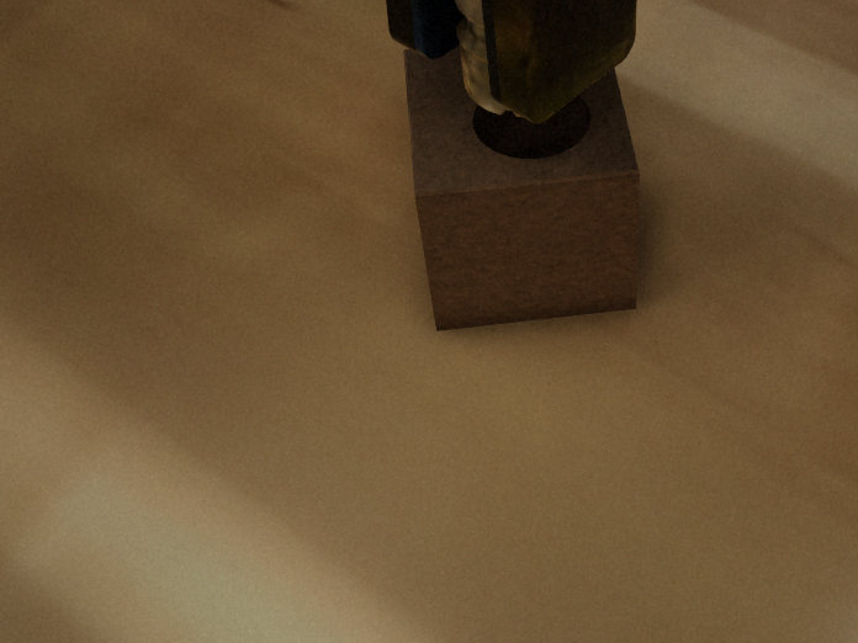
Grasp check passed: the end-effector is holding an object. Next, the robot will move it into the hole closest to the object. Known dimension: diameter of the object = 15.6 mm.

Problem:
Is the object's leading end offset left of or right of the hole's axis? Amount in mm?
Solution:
1 mm left

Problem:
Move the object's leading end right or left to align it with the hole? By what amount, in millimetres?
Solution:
1 mm right

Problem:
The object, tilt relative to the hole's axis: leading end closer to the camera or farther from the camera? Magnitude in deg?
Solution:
1° farther

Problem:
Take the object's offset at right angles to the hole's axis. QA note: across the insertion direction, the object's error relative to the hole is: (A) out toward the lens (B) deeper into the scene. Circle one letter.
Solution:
A

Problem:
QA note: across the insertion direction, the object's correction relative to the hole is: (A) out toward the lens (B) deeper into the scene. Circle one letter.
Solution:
B
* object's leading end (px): [521, 84]
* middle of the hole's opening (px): [531, 118]
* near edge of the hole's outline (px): [534, 158]
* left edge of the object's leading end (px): [465, 88]
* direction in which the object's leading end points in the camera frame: [0.03, 0.61, 0.80]
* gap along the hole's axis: 8 mm
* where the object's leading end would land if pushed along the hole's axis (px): [524, 127]
